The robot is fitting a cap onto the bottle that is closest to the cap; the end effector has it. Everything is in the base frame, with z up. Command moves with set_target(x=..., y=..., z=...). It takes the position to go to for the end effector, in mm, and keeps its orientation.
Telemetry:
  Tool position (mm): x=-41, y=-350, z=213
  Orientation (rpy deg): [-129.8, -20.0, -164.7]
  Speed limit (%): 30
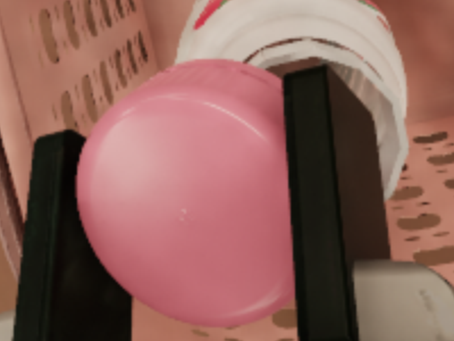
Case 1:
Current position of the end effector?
x=-41, y=-350, z=213
